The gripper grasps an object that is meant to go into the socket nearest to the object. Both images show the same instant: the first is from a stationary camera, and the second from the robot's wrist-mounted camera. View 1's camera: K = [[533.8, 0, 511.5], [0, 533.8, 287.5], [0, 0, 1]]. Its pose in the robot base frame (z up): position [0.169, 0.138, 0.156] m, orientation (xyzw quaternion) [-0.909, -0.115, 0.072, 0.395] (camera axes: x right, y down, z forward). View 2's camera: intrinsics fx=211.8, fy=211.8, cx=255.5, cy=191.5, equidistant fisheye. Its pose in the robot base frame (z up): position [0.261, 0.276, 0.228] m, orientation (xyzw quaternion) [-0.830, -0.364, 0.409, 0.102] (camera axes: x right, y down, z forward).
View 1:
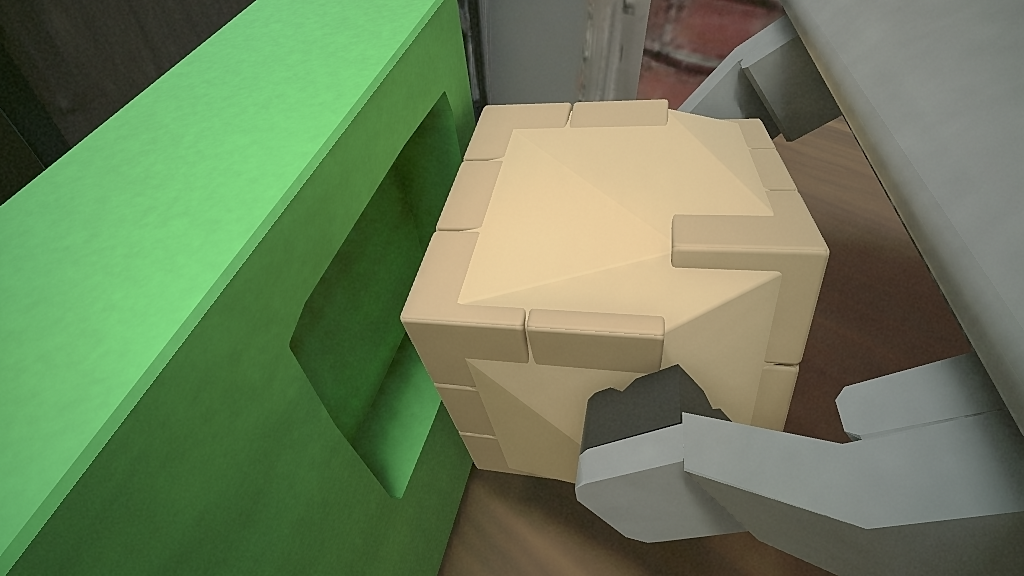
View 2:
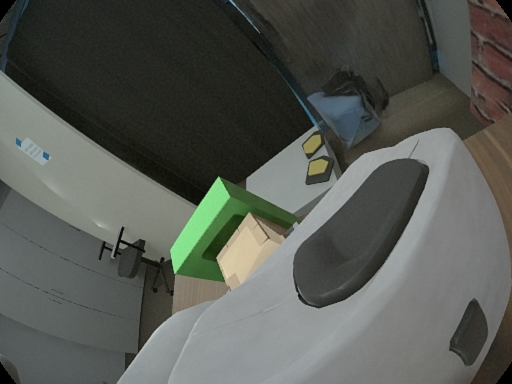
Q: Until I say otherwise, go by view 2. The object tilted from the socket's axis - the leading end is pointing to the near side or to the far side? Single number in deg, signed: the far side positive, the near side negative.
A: 5.9
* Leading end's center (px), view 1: (479, 292)
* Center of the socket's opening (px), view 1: (421, 304)
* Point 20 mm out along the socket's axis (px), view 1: (522, 321)
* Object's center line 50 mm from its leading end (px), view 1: (733, 306)
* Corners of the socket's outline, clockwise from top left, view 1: (446, 78), (484, 285), (399, 509), (276, 348)
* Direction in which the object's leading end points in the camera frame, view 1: [-0.97, -0.05, 0.24]
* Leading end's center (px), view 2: (254, 243)
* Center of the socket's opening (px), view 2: (240, 244)
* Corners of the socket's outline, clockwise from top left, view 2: (233, 212), (278, 229), (244, 267), (198, 258)
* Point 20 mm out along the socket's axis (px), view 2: (247, 259)
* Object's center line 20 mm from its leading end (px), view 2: (263, 257)
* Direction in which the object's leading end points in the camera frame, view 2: [-0.38, -0.44, 0.81]
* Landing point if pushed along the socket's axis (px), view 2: (251, 238)
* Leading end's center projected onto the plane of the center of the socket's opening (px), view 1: (445, 287)
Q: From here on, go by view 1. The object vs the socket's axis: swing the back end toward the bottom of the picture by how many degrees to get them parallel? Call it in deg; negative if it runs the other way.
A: 5.8
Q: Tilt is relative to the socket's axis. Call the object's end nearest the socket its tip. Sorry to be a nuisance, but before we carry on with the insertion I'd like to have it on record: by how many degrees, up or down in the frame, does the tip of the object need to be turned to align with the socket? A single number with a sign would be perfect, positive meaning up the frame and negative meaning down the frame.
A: +5.8°
